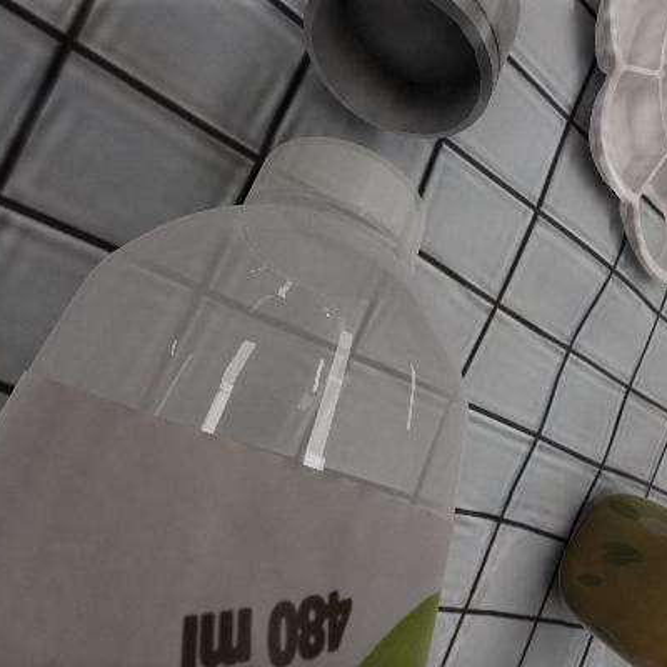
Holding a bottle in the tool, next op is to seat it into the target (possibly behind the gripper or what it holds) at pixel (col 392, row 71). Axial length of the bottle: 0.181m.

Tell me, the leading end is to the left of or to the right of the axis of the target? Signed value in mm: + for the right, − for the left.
2

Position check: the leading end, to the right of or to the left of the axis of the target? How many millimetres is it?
2 mm right

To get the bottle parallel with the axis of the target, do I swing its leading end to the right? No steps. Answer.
Yes

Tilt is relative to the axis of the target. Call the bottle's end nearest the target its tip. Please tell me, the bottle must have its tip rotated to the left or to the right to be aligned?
To the right.

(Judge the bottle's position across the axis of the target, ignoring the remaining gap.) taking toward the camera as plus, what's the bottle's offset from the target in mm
-1 mm

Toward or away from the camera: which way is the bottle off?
Away from the camera

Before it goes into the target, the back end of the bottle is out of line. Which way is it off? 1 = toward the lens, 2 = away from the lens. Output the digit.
1

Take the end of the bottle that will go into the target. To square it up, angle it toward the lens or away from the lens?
Toward the lens

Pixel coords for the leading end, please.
[340, 208]

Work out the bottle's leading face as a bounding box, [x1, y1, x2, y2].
[260, 136, 426, 260]

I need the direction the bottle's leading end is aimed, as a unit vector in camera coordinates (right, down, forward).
[0.32, -0.88, 0.34]

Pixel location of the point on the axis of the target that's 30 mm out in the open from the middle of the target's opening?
[334, 195]

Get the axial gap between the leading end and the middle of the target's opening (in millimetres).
32

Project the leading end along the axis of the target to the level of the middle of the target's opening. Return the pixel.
[400, 81]

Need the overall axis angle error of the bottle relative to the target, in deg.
18
